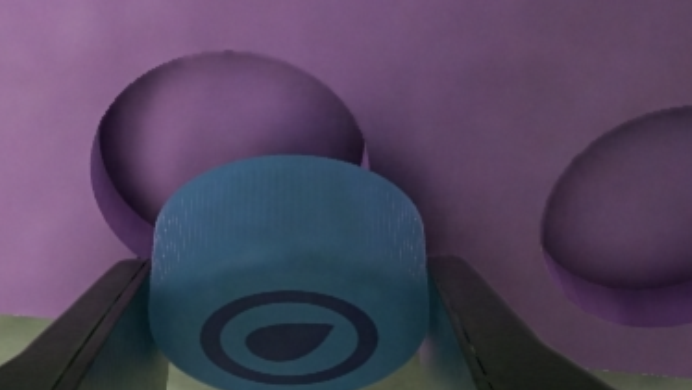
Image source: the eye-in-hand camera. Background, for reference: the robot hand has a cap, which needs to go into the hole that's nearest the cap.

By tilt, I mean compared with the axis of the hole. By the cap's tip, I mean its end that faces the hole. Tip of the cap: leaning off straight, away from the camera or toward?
Toward

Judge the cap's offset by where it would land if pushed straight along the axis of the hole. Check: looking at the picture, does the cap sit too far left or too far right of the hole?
Too far right

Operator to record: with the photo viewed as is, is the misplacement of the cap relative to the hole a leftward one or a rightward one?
Rightward

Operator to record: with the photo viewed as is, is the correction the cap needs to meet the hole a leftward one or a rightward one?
Leftward

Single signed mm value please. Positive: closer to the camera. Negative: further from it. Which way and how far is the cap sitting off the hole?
-4.8
